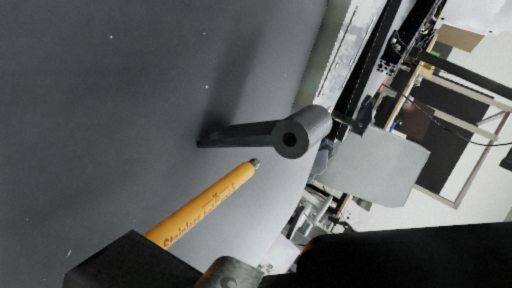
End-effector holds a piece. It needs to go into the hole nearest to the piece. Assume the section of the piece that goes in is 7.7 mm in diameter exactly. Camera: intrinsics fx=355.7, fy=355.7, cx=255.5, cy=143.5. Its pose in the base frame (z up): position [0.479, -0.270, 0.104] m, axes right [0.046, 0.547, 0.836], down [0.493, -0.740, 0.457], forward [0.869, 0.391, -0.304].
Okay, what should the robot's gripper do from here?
Tilt the piece's rear end 6° left and 3° down in the image, pivoting on its leading end. Move the piece 6.7 mm right and 5.2 mm up in the image. Then push it straight in.
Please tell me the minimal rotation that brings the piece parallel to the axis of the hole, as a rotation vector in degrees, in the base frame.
[4, -3, 5]
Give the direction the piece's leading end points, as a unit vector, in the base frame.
[0.68, 0.72, -0.08]
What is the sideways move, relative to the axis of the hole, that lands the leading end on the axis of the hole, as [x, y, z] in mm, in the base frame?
[-5.6, 4.4, 4.6]
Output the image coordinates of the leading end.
(255, 162)
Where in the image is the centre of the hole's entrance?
(289, 139)
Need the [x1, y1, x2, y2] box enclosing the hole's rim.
[282, 132, 296, 147]
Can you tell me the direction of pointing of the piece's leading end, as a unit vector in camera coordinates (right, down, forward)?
[0.36, -0.24, 0.90]
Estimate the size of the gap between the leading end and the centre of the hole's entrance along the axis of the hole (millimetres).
28.3 mm
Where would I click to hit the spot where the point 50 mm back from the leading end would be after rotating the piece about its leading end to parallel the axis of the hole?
(197, 203)
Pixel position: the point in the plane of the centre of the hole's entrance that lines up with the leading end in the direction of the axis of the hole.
(278, 146)
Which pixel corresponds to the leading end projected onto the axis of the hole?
(267, 155)
